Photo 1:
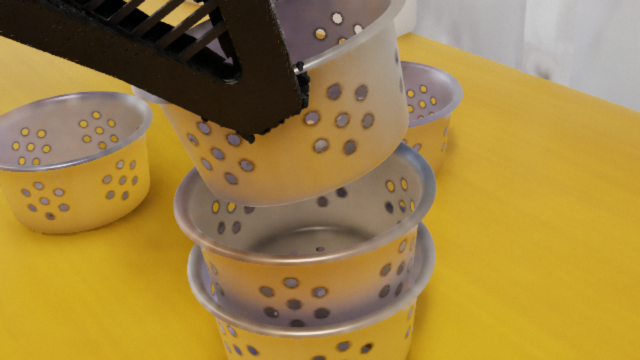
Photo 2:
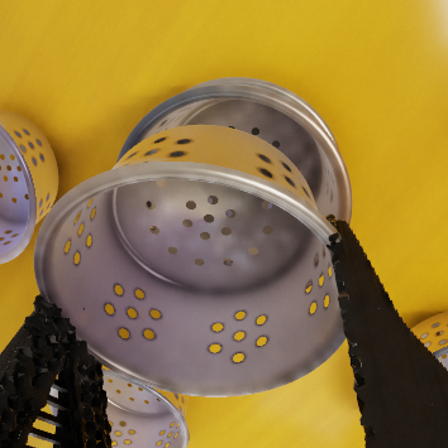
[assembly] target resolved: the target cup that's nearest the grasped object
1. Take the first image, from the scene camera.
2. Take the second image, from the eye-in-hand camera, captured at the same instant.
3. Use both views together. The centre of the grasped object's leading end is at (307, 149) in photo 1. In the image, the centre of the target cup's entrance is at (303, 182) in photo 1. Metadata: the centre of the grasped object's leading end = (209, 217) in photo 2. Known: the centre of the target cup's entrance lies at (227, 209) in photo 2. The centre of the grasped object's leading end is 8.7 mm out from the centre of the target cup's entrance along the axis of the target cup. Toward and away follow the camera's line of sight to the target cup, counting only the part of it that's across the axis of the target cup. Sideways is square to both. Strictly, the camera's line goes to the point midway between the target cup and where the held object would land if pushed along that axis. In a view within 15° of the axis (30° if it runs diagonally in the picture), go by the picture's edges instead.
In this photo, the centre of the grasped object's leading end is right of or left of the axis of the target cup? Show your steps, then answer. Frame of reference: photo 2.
Leading end at (209, 217), target cup at (227, 209)
Gap along the axis ≈ 8.7 mm
Pushed straight in, it lands at (214, 206)
Its miss has a component of 13.2 px left
Scale that way ≈ 3.33 px/mm
Offset = 13.2 / 3.33 = 4.0 mm
Answer: left
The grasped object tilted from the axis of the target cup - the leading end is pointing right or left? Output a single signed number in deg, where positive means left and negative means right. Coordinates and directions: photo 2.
8
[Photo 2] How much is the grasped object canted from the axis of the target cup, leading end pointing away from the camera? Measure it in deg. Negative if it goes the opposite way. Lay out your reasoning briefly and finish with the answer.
If it were straight, the grasped object would be seen about 25° from end-on
It's seen about 36° from end-on
Its back end leans 36 - 25 = 11° away from the camera, so its leading end points toward the camera
Answer: -11
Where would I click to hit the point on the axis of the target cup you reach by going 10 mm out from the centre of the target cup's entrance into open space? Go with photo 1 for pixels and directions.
(300, 151)
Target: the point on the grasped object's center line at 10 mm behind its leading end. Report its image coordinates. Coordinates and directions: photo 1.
(296, 118)
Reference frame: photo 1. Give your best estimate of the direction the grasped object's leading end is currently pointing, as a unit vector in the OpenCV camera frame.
[0.30, 0.83, 0.46]
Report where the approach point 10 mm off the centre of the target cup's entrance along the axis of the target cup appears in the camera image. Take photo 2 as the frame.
(222, 221)
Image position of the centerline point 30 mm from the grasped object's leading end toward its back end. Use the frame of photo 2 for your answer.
(193, 290)
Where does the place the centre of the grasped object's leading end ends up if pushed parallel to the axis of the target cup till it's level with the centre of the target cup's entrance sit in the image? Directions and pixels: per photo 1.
(310, 176)
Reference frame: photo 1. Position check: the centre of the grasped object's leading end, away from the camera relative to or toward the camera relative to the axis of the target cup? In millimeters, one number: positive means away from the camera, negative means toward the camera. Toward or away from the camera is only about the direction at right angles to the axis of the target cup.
3.6
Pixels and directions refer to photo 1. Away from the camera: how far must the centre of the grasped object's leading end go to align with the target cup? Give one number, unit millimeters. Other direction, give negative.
-3.6
